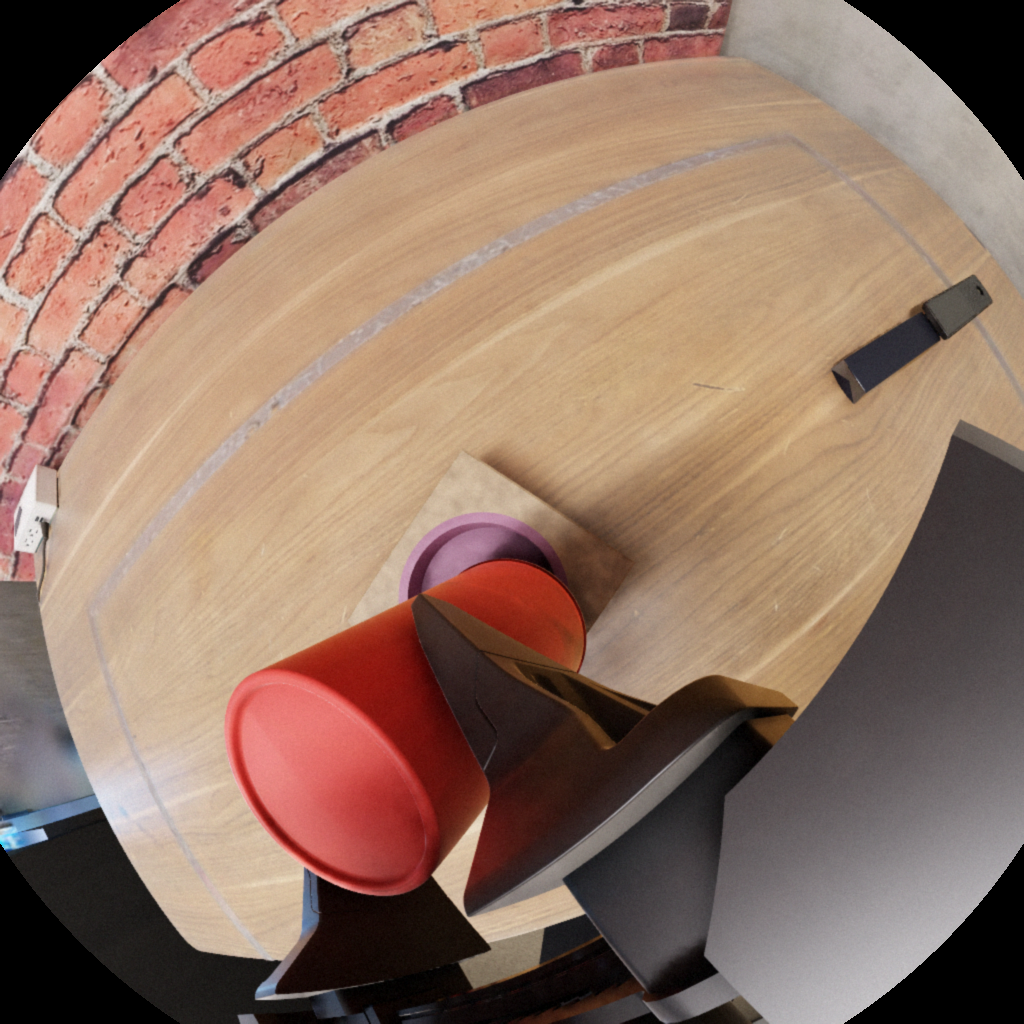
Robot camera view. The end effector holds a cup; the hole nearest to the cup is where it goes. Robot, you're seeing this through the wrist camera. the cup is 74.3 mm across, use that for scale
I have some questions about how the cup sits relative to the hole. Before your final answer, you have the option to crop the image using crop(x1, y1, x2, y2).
crop(310, 410, 770, 870)
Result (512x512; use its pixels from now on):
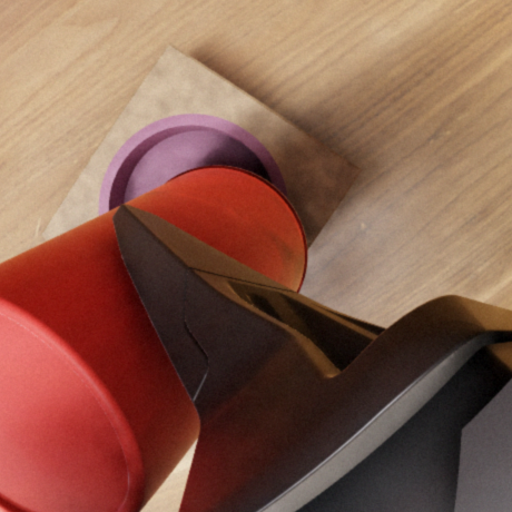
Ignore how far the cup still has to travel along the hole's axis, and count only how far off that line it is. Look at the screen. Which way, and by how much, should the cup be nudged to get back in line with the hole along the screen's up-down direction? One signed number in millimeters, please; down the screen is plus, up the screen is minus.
-16.7 mm
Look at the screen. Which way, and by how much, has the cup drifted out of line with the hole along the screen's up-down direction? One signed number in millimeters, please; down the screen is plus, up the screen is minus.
+16.7 mm
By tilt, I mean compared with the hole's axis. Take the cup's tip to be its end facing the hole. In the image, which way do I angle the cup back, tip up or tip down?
Tip down
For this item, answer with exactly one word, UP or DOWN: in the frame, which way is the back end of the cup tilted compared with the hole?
DOWN
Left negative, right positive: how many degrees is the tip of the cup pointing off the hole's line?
6°
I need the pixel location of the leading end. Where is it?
(219, 252)
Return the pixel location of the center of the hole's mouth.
(189, 211)
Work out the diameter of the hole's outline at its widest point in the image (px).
172
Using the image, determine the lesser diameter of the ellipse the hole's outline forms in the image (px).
167
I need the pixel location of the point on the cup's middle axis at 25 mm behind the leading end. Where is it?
(201, 268)
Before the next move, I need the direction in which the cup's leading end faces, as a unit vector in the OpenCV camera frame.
[0.25, 0.05, 0.97]
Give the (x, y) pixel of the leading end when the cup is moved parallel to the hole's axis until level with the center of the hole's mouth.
(224, 248)
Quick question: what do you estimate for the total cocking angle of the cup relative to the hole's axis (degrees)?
9
